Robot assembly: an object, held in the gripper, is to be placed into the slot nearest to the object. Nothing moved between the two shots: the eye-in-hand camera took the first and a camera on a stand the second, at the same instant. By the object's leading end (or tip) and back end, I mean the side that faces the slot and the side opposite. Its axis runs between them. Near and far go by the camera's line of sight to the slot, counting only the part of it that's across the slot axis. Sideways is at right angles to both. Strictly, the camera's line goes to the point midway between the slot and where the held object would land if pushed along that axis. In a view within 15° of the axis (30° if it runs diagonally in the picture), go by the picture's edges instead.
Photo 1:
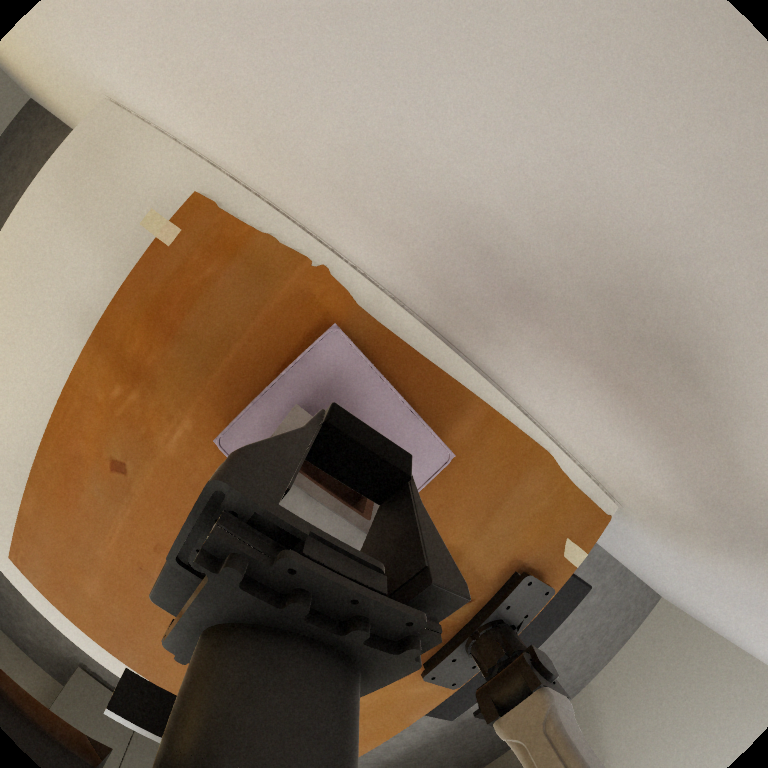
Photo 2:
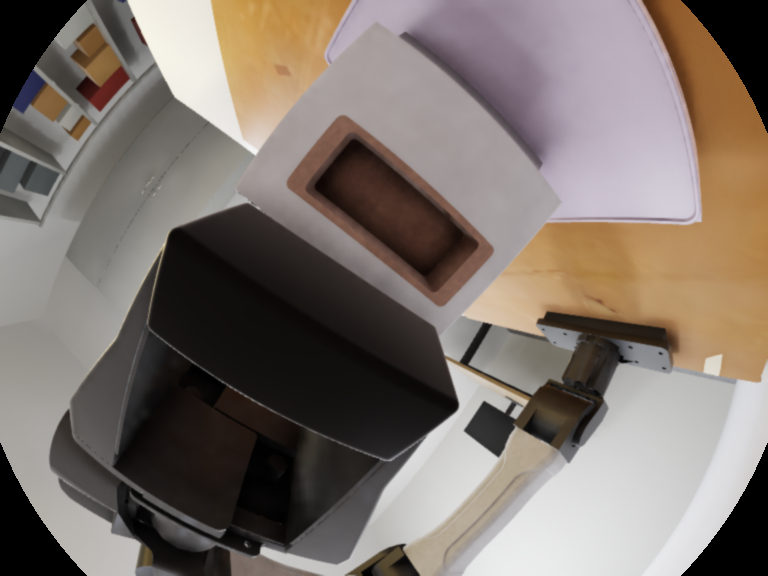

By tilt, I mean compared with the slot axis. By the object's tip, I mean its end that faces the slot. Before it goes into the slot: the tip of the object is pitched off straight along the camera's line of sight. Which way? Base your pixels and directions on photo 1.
Away from the lens
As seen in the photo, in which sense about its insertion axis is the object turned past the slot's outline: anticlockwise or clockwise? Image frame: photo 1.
anticlockwise
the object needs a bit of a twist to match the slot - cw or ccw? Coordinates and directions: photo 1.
cw
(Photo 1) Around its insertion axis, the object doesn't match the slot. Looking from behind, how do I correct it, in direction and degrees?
Clockwise by 4°
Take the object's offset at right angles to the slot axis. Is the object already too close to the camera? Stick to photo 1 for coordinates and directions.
Yes
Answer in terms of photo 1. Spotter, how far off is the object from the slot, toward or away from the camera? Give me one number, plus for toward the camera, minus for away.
+24 mm
